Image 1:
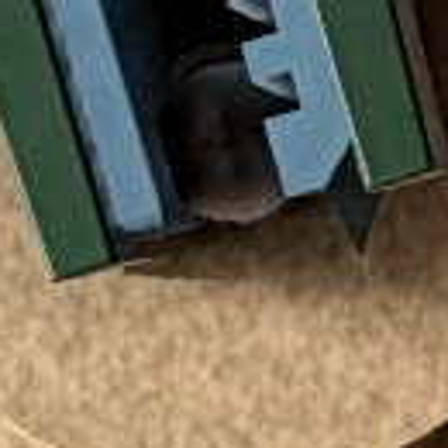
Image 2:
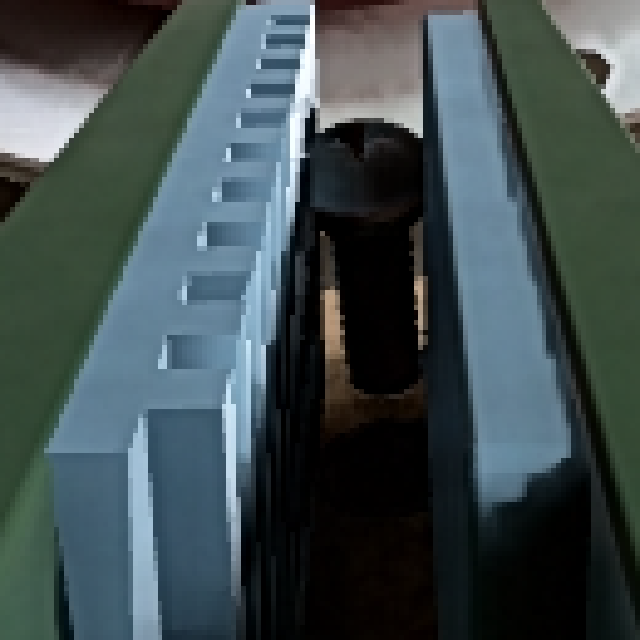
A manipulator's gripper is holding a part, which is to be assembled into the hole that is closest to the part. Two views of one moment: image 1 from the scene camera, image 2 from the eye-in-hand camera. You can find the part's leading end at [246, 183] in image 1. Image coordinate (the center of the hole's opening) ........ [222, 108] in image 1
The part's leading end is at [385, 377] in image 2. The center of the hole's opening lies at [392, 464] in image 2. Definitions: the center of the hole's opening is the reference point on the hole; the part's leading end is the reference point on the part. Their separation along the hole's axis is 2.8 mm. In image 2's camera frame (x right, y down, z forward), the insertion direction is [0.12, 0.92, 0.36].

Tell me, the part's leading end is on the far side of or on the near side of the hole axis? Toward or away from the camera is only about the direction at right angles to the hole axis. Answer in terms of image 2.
far side
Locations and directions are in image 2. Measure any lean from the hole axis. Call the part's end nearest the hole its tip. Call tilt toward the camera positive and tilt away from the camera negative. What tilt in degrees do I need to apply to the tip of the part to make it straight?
+4.7°
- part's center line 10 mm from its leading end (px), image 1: [236, 154]
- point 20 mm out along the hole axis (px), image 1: [218, 65]
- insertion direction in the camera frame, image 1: [0.13, 0.10, 0.99]
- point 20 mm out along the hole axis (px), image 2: [345, 143]
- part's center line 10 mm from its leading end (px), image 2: [369, 233]
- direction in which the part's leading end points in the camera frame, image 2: [0.09, 0.90, 0.44]
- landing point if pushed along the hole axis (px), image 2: [391, 416]
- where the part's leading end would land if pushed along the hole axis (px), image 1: [247, 187]
